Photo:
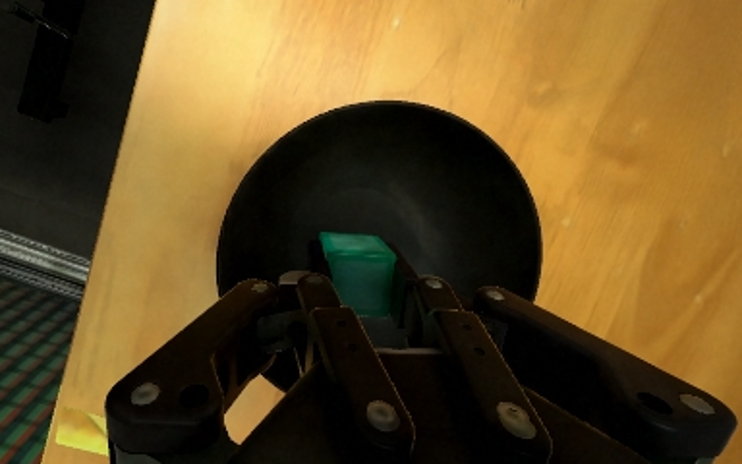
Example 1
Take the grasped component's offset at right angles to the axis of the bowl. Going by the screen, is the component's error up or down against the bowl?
The error is up on the screen.

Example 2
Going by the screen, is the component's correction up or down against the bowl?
The correction is down on the screen.

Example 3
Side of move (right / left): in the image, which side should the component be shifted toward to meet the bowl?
Right

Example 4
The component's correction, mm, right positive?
21 mm
